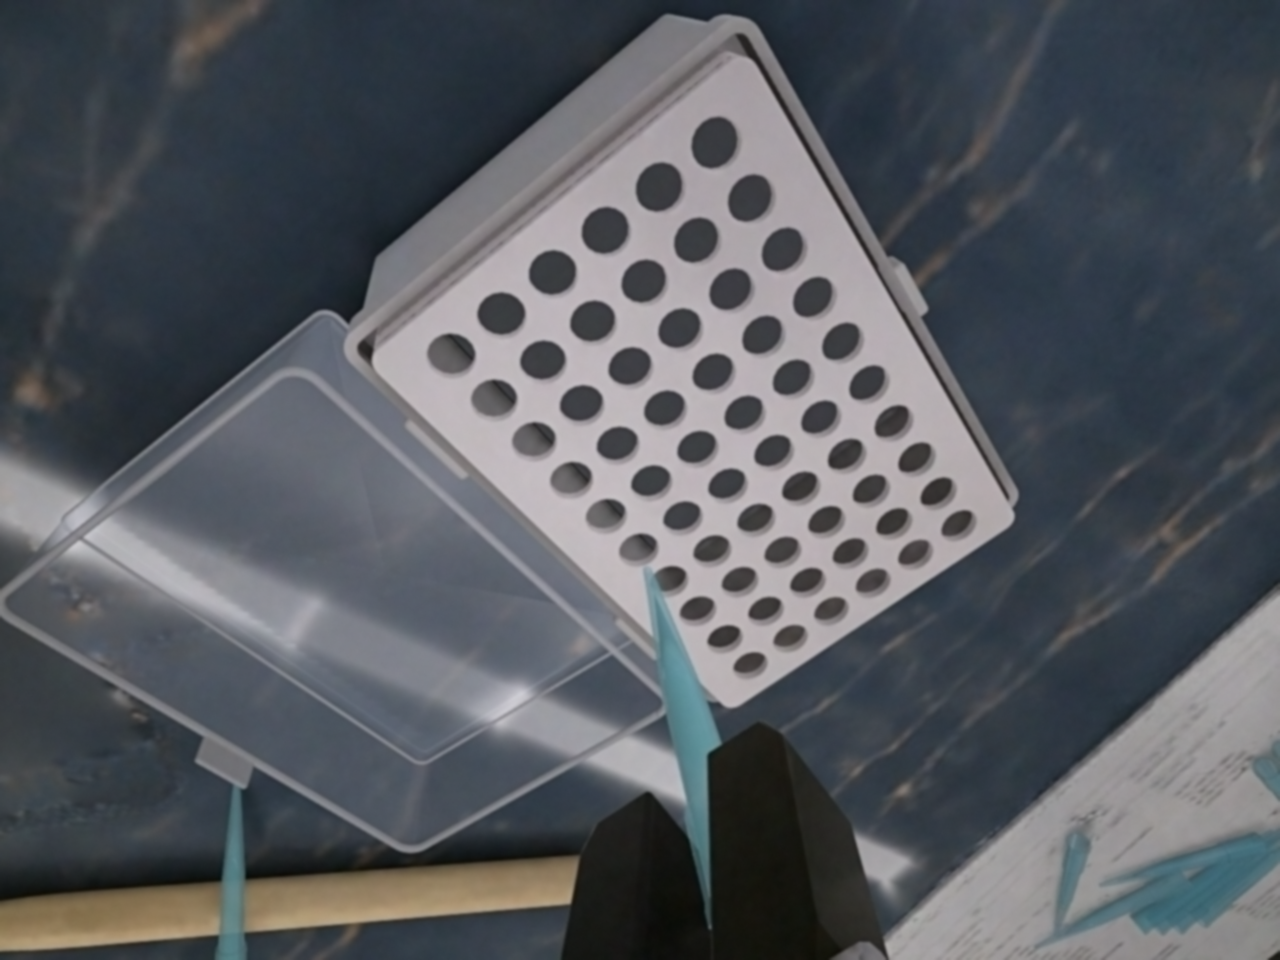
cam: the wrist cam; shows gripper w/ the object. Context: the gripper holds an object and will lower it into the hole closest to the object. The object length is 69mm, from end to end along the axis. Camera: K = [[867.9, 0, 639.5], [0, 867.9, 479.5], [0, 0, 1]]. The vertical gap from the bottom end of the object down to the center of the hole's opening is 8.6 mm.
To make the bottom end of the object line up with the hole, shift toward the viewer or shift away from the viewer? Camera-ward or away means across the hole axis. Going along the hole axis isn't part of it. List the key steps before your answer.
Leading end at (647, 569), hole at (639, 550)
Gap along the axis ≈ 8.6 mm
Pushed straight in, it lands at (638, 542)
Its miss has a component of 7.5 px toward the viewer
Scale that way ≈ 4.19 px/mm
Offset = 7.5 / 4.19 = 1.8 mm
=> away

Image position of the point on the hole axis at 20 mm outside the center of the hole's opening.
(660, 616)

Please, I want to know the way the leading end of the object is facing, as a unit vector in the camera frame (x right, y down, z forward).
[-0.16, -0.51, 0.85]

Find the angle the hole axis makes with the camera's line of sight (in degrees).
37°

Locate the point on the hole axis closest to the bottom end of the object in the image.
(647, 577)
